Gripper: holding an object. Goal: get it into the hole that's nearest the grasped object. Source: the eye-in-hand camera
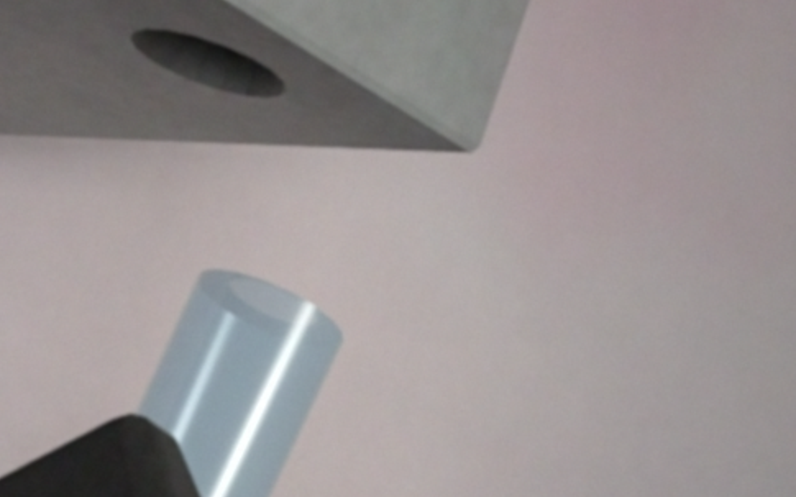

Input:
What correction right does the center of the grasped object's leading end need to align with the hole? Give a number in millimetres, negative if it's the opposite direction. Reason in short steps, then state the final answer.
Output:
Leading end at [273, 302], hole at [208, 64]
Gap along the axis ≈ 13.6 mm
Pushed straight in, it lands at [343, 99]
Its miss has a component of 139.0 px right
Scale that way ≈ 15.67 px/mm
Offset = 139.0 / 15.67 = 8.9 mm
So: -8.9

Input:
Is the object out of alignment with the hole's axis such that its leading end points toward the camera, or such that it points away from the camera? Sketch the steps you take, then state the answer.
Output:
If it were straight, the object would be seen about 81° from end-on
It's seen about 73° from end-on
Its tail end leans 81 - 73 = 8° toward the camera, so its leading end points away from the camera
So: away

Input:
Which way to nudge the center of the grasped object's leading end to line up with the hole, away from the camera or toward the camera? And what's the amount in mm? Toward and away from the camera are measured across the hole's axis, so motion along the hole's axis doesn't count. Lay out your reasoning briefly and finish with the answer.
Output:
Leading end at [273, 302], hole at [208, 64]
Gap along the axis ≈ 13.6 mm
Pushed straight in, it lands at [343, 99]
Its miss has a component of 10.8 px toward the camera
Scale that way ≈ 4.26 px/mm
Offset = 10.8 / 4.26 = 2.5 mm
So: away, 2.5 mm

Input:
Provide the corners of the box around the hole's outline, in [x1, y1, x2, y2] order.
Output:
[131, 28, 286, 98]

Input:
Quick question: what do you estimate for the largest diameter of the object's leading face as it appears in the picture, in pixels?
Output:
157 px

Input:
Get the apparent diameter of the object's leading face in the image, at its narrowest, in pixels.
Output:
47 px

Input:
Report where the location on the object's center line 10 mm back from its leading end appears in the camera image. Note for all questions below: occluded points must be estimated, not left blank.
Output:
[207, 443]

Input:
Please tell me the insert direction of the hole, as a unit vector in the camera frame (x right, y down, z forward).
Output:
[0.33, -0.94, 0.06]

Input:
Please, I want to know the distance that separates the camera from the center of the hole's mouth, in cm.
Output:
11.5 cm

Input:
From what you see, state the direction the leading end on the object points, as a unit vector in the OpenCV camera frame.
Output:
[0.42, -0.89, 0.20]

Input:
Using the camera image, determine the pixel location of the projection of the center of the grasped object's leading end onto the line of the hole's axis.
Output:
[138, 262]
